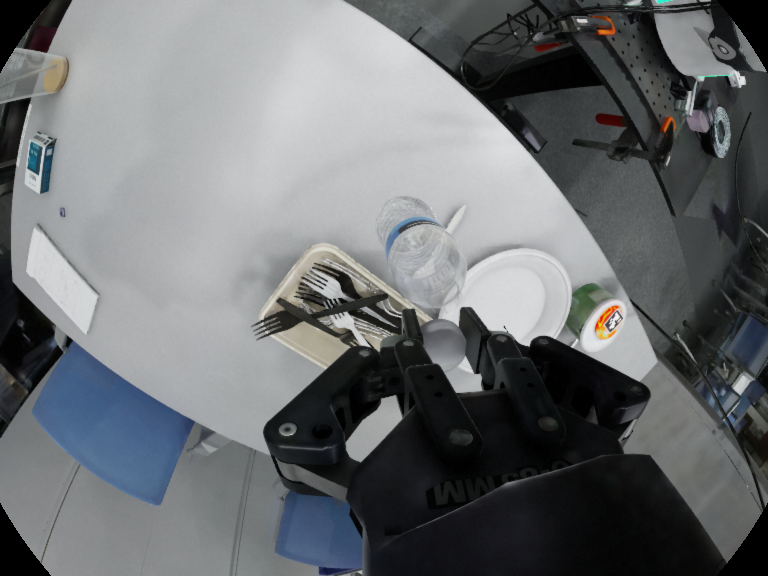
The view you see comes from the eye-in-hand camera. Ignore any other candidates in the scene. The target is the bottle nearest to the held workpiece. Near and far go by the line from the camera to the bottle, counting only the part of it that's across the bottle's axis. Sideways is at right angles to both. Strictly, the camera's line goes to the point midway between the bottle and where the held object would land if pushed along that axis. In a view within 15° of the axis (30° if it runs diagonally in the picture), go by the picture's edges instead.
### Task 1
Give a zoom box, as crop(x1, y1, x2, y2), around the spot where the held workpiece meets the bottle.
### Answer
crop(340, 240, 490, 390)
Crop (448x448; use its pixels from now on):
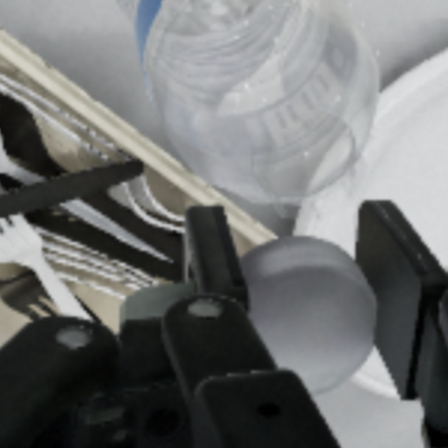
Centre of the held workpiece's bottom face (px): (289, 302)
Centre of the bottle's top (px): (314, 177)
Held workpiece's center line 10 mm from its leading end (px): (300, 330)
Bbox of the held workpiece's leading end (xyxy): [212, 232, 364, 366]
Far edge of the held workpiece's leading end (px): (315, 358)
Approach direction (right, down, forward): [-0.09, -0.46, 0.88]
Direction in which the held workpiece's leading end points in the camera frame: [-0.05, -0.36, 0.93]
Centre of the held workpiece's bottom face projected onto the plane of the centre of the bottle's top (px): (252, 204)
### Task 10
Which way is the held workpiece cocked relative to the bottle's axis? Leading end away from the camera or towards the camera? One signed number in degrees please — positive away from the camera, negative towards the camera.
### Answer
7
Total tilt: 7°
